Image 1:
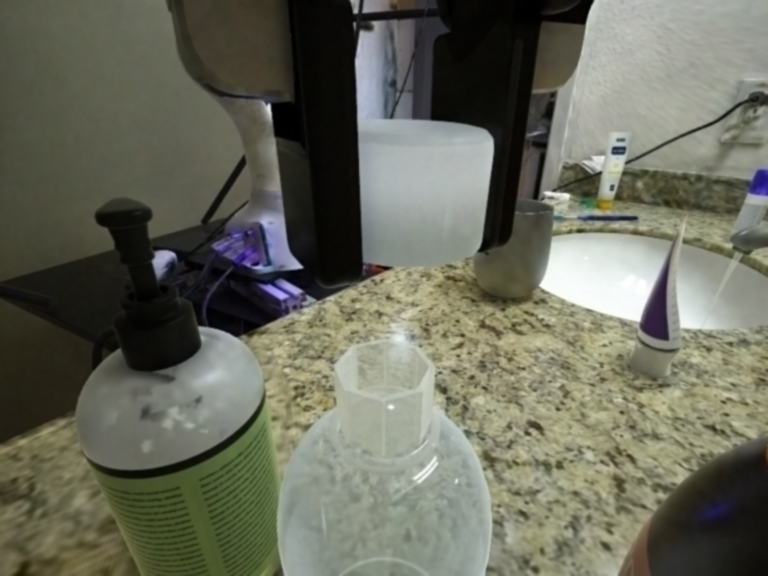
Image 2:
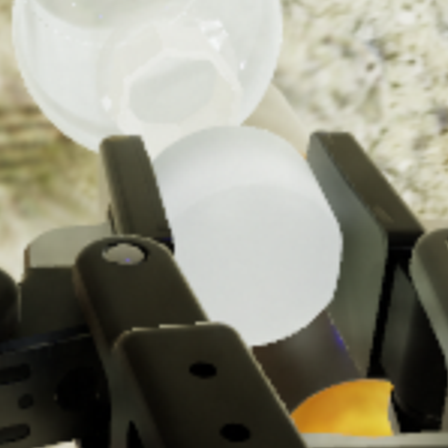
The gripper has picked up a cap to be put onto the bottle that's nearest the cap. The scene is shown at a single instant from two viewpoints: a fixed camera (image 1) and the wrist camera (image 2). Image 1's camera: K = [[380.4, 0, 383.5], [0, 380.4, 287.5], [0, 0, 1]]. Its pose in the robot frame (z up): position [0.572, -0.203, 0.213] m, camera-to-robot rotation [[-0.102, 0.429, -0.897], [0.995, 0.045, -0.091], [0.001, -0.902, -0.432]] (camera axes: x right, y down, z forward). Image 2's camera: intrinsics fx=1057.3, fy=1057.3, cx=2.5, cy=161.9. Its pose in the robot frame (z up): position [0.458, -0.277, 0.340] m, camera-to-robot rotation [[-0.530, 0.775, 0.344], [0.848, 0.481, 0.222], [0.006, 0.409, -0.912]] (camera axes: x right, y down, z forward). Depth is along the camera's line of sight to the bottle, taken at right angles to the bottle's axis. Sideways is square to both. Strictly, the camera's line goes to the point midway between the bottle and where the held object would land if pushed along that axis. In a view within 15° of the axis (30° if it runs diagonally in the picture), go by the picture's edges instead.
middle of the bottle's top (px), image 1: x=384, y=366
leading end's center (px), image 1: x=403, y=235
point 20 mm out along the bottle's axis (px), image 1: x=385, y=289
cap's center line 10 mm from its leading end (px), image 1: x=406, y=182
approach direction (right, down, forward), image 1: [0.00, 0.90, 0.43]
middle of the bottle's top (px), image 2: x=180, y=107
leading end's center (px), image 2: x=223, y=206
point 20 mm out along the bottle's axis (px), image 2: x=199, y=151
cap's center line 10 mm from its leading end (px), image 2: x=235, y=240
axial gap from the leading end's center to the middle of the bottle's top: 32.7 mm
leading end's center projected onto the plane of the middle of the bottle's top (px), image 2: x=188, y=128
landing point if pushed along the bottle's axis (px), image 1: x=400, y=374
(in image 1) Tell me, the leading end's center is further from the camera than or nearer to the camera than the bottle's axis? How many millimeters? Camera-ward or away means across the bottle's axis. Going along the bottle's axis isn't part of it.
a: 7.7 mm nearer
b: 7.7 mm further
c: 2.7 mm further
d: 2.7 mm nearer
d
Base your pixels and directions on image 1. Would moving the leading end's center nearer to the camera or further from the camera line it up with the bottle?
further
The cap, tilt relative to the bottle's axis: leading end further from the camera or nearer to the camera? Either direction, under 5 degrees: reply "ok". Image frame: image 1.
ok
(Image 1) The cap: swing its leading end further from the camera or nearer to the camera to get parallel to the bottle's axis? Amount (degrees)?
3.0 degrees nearer
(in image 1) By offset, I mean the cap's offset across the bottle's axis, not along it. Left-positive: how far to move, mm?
3.5 mm
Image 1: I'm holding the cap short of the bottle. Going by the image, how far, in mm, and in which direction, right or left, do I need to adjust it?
3.5 mm, left
